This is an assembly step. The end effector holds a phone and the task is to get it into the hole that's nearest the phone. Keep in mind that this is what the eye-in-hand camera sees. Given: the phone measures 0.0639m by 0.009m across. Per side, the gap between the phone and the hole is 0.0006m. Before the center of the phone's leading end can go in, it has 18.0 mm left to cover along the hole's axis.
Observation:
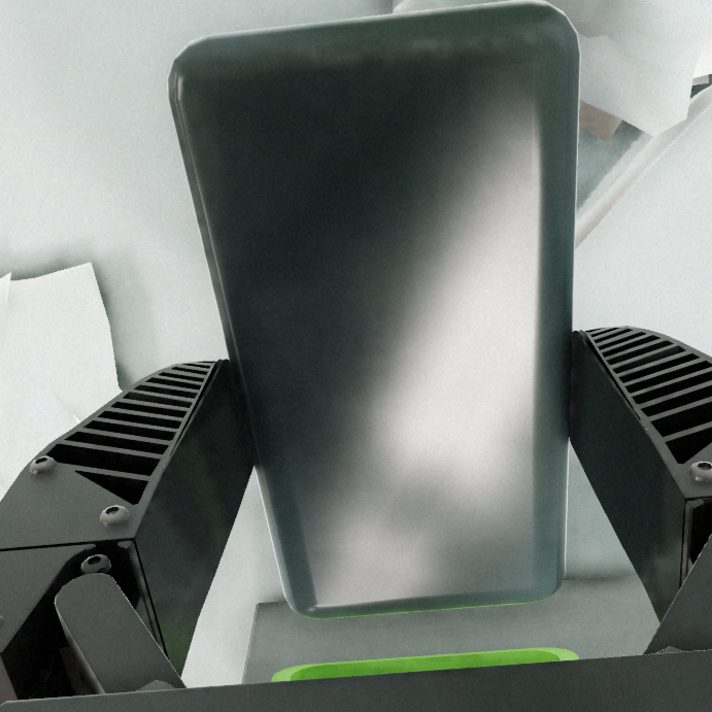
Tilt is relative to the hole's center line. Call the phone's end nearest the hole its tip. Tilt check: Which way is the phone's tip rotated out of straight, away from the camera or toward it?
The tip is rotated 11° away from the camera.

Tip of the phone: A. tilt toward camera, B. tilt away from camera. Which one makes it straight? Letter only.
A

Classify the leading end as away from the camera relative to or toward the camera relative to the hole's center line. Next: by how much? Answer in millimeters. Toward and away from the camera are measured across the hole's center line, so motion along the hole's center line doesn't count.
3 mm away

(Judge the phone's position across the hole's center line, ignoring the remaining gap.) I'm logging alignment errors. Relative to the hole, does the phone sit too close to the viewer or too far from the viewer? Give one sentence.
It sits too far from the viewer.

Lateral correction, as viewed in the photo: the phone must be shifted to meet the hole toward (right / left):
Left

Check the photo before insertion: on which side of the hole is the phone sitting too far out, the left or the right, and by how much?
The right, 2 mm

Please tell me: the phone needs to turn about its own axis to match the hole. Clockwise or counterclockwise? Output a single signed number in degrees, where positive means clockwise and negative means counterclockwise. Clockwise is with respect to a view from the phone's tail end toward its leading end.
-1

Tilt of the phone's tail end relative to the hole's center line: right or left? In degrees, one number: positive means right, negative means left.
-1

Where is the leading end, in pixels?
(425, 604)

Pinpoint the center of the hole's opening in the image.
(424, 672)

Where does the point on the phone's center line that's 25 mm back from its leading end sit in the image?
(417, 526)

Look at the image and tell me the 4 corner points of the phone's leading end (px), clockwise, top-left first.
(306, 603), (545, 584), (550, 605), (304, 624)

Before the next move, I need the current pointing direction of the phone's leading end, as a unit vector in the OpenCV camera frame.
[0.10, 0.82, 0.56]

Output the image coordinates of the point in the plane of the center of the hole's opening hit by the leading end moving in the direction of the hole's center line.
(430, 664)
